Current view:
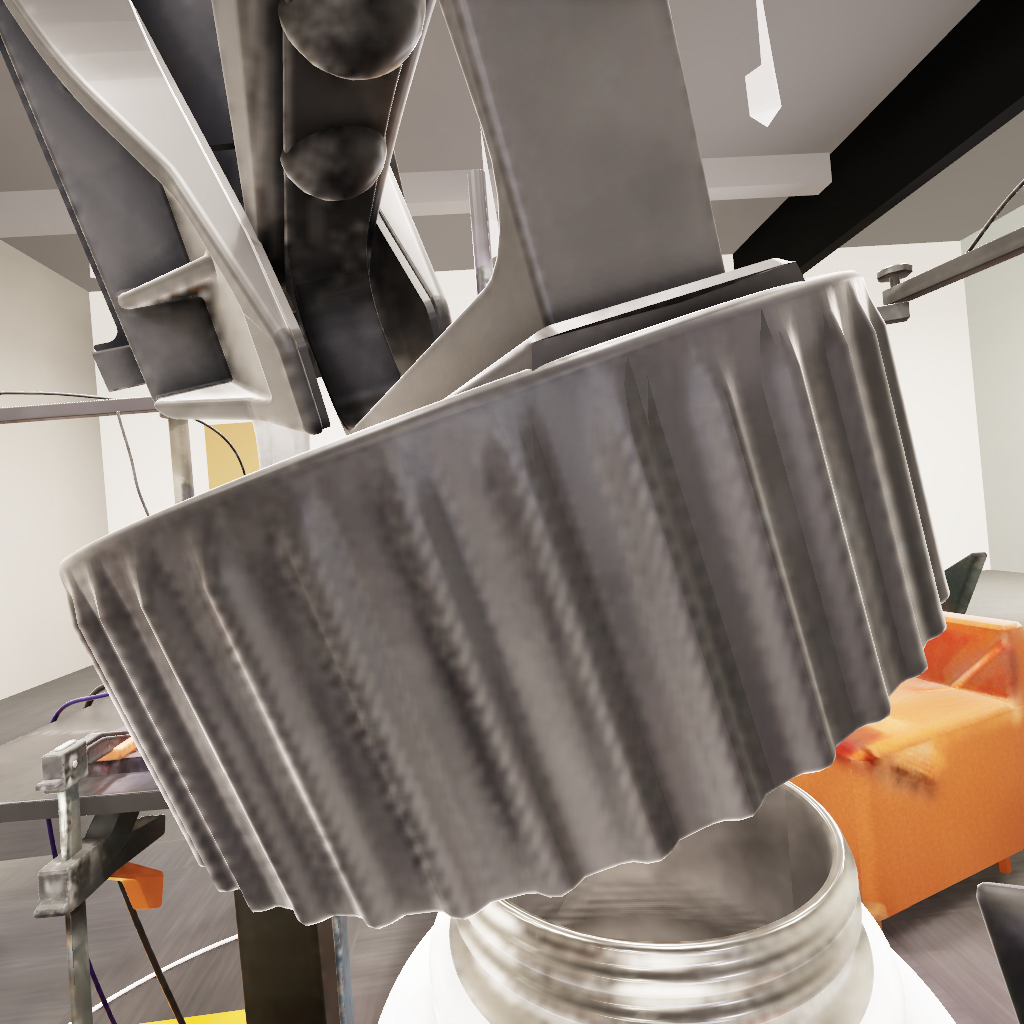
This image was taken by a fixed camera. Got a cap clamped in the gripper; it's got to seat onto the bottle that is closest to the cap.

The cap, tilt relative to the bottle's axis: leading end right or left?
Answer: Right
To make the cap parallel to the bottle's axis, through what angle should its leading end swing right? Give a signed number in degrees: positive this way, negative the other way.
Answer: -15
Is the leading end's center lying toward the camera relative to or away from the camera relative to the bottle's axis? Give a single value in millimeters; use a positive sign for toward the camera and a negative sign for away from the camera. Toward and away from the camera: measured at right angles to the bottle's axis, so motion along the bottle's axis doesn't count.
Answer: 33.2
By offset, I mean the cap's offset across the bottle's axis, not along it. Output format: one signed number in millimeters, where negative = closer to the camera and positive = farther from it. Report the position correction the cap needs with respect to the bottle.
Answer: 33.2
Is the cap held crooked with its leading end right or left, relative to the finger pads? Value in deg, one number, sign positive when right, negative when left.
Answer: 3
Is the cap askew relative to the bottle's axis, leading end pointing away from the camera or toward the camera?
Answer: Away
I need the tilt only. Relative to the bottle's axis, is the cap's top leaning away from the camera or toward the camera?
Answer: Toward
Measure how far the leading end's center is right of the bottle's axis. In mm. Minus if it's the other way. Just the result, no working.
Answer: -9.5
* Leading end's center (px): (547, 636)
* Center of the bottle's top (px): (638, 814)
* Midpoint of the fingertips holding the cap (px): (385, 362)
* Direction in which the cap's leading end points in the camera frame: [0.34, 0.93, 0.12]
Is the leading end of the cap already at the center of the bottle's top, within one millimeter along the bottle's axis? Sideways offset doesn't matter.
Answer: No
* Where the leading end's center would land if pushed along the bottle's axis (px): (573, 981)
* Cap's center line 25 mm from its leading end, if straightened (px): (528, 395)
